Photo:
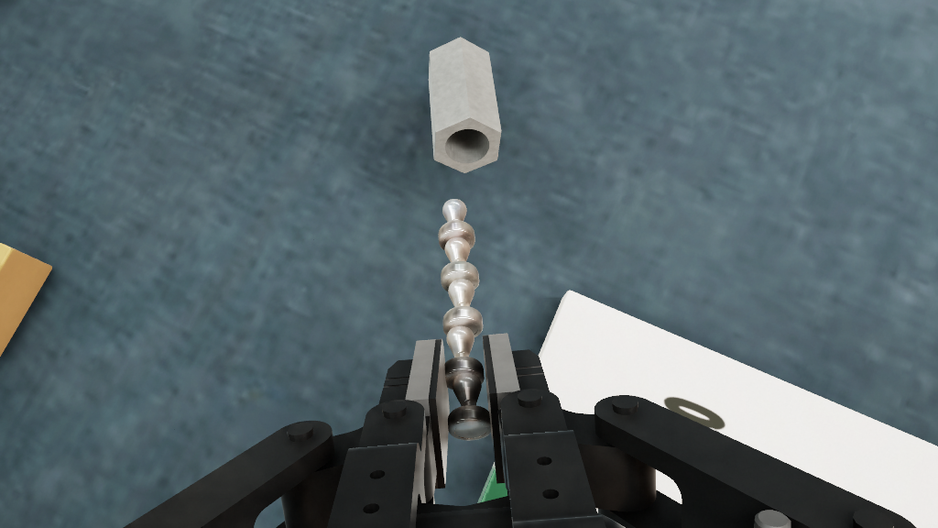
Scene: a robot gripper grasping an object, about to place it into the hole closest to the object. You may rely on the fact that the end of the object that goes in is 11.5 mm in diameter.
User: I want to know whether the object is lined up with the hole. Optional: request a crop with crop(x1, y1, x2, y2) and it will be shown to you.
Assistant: crop(300, 90, 570, 360)
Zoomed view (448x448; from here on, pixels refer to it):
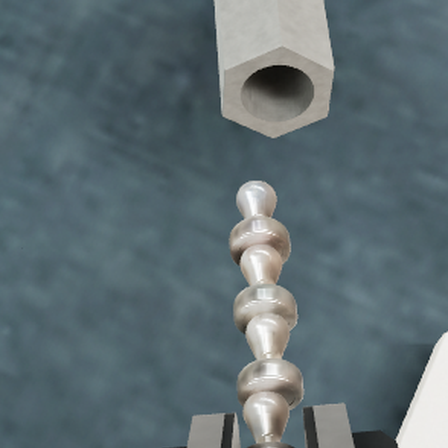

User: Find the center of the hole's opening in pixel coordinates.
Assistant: (277, 94)

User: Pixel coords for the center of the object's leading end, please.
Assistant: (255, 190)

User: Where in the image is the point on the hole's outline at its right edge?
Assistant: (315, 90)

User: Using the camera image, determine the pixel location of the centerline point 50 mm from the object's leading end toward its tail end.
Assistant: (271, 407)

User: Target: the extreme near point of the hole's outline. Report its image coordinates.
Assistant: (275, 65)

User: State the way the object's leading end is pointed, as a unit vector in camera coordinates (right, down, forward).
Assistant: [-0.06, -0.78, 0.63]

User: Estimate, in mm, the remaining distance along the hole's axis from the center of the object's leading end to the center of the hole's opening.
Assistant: 26.5 mm

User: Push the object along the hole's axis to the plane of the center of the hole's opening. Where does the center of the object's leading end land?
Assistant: (247, 97)

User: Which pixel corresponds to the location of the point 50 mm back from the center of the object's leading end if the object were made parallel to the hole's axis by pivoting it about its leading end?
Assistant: (275, 408)

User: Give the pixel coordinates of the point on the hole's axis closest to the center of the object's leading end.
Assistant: (287, 187)

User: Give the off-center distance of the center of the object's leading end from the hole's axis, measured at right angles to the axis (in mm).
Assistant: 6.2 mm
